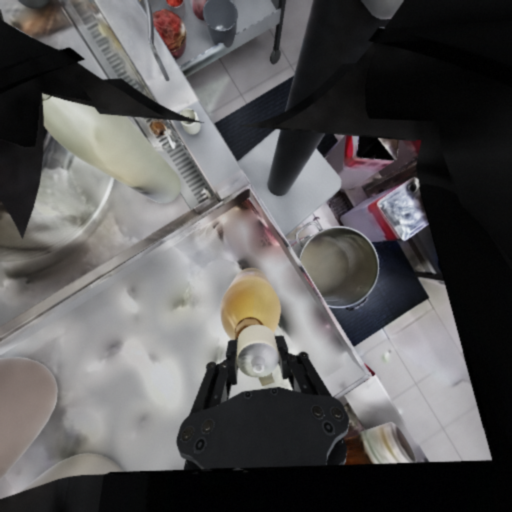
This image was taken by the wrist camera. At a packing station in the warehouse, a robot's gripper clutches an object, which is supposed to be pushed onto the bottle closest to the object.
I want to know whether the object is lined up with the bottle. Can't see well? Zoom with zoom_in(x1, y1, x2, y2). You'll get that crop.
zoom_in(190, 300, 290, 400)
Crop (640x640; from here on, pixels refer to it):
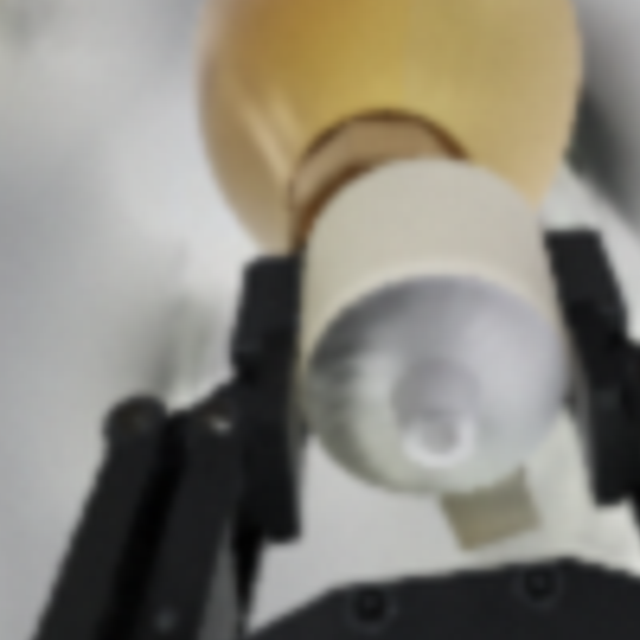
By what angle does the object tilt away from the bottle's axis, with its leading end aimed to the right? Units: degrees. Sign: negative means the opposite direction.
0
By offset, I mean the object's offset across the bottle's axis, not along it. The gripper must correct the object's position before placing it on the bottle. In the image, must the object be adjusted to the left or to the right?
To the left
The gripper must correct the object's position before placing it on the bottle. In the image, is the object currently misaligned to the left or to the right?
To the right
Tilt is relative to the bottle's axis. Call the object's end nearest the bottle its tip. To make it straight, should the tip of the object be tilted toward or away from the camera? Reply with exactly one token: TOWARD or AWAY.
AWAY
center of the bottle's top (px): (382, 248)
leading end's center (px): (425, 260)
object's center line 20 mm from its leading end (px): (433, 366)
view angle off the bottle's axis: 27°
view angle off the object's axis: 39°
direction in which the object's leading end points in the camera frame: [-0.05, -0.21, 0.98]
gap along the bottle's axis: 4.5 mm
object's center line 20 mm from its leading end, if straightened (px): (432, 339)
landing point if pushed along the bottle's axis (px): (424, 245)
